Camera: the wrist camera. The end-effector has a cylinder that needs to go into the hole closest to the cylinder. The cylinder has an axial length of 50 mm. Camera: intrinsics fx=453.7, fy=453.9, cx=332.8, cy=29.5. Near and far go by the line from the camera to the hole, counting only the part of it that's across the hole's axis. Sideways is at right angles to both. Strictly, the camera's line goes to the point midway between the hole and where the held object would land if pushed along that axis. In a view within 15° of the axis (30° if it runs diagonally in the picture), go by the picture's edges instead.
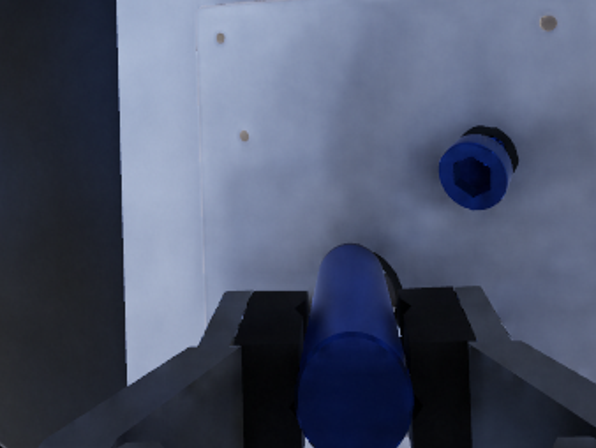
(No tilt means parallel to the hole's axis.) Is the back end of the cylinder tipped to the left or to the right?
right

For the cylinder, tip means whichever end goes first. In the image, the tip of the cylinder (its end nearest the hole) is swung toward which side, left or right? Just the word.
left

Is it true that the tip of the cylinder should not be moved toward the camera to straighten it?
No

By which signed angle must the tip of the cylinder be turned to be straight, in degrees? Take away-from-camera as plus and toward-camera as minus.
-25°

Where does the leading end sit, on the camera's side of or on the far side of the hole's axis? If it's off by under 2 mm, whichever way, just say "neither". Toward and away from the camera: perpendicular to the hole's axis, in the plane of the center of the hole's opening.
camera's side

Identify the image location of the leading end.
(350, 278)

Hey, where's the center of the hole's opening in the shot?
(364, 291)

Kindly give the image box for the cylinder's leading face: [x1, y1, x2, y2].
[317, 242, 384, 314]

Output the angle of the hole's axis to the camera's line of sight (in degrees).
37

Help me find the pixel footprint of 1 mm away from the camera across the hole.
3.3

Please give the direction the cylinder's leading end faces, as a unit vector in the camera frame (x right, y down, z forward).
[0.03, 0.21, 0.98]

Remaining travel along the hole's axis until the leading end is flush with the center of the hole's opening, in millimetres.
6.9 mm

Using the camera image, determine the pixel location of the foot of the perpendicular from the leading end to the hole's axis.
(352, 306)

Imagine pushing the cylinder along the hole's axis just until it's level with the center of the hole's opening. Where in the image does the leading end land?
(362, 265)

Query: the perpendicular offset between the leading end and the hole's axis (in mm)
6.7
